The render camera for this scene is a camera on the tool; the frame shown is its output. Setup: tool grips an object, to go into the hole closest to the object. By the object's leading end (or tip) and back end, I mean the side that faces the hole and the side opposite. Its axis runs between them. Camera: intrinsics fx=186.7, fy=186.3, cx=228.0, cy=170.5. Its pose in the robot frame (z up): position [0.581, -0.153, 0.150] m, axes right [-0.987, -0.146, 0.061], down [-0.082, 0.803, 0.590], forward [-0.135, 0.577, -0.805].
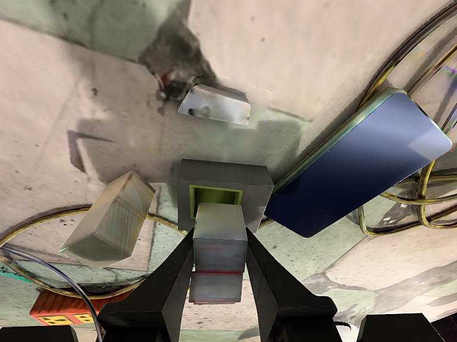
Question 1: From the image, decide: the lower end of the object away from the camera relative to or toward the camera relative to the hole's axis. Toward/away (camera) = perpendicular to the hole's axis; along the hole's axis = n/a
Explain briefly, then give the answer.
Leading end at (219, 218), hole at (215, 204)
Gap along the axis ≈ 11.4 mm
Pushed straight in, it lands at (219, 209)
Its miss has a component of 4.8 px away from the camera
Scale that way ≈ 0.73 px/mm
Offset = 4.8 / 0.73 = 6.6 mm
Answer: away
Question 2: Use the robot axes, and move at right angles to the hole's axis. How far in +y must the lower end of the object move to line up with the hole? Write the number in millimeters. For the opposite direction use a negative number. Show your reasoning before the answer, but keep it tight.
Move right ≈ -4.2 mm, along [-0.99, -0.12, 0.00]
Move away from the camera ≈ -6.6 mm, along [-0.12, 0.99, 0.00]
y: -4.2 × -0.12 + -6.6 × 0.99 = -6.0 mm
Answer: -6.0
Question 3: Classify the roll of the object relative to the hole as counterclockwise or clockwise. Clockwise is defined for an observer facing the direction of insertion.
counterclockwise
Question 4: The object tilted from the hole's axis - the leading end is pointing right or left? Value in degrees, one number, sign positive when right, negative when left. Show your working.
Leading end at (219, 218)
30 mm back along its center line: (219, 243)
If it were straight, that would be at (220, 248)
The difference has a component of 0.9 px left
At about 1.29 px/mm, that's 0.9 / 1.29 = 0.7 mm
Its back end leans asin(0.7 / 30) = 1° that way, so its leading end points right
Answer: 1
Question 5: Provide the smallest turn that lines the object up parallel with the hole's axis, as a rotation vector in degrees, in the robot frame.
[-12, -3, 0]
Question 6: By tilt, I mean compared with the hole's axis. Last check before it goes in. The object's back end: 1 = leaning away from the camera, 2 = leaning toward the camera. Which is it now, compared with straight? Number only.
2
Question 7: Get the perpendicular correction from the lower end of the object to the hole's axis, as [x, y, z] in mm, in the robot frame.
[5.0, -6.0, 0.0]
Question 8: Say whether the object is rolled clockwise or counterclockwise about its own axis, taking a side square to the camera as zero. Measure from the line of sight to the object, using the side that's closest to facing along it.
clockwise
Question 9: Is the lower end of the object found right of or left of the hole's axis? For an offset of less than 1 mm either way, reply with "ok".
right
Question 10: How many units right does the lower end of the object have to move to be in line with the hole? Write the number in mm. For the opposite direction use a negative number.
-4.2
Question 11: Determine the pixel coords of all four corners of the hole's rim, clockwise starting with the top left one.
(192, 187), (241, 190), (234, 219), (191, 216)
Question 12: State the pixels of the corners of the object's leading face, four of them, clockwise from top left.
(199, 201), (242, 203), (238, 233), (198, 232)
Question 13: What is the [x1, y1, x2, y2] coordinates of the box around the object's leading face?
[198, 201, 242, 233]
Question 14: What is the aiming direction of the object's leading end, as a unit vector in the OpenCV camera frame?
[-0.04, -0.41, 0.91]
